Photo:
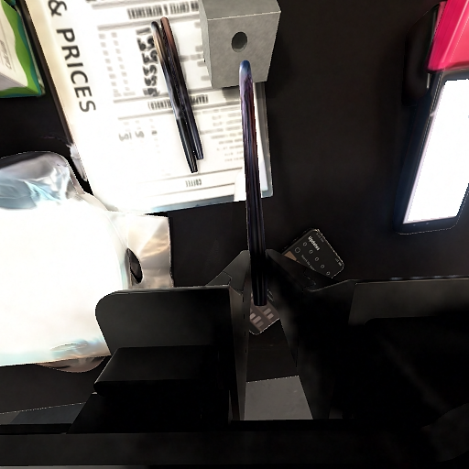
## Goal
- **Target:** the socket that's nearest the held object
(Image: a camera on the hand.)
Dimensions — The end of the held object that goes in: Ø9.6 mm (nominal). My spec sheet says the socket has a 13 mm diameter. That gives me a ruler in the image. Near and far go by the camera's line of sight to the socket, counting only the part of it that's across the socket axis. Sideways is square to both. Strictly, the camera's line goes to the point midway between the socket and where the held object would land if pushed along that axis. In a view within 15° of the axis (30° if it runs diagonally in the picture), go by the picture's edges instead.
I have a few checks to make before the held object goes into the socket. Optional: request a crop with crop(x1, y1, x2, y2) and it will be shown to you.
crop(180, 0, 310, 130)
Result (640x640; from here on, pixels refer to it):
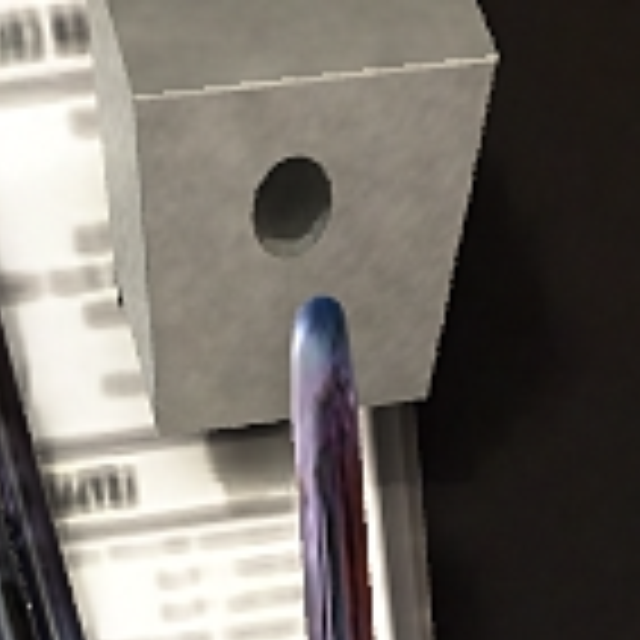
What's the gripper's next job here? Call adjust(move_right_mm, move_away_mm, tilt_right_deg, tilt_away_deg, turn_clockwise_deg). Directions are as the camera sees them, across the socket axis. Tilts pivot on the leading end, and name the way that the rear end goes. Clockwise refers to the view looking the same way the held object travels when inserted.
adjust(1.1, 2.5, 11, 2, 0)
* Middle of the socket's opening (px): [292, 209]
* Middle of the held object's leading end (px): [320, 322]
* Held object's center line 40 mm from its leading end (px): [335, 558]
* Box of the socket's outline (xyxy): [251, 156, 332, 258]
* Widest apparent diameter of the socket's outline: 106 px
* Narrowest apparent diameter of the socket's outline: 77 px
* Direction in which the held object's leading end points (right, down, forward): [-0.04, -0.99, 0.17]
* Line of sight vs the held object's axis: 38°
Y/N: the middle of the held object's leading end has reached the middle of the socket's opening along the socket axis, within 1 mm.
No
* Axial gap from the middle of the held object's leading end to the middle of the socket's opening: 25 mm
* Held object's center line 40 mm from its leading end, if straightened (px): [390, 542]
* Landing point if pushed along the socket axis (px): [280, 196]
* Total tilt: 11°
